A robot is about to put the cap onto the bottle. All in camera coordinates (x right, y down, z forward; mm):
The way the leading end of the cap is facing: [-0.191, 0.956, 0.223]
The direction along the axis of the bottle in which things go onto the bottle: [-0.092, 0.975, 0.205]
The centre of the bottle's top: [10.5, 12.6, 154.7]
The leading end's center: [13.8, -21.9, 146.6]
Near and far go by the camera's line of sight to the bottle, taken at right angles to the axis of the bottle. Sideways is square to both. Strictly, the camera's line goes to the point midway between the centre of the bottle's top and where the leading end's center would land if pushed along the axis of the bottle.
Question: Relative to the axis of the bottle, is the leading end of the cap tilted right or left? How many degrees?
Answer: Left, 6°
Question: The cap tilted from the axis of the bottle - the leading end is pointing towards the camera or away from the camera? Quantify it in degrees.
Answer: Away, 1°
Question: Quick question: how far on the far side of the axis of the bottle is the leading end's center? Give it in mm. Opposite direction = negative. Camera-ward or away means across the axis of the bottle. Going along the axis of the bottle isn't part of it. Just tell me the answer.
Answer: -1
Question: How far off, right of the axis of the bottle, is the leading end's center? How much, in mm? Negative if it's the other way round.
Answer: 0
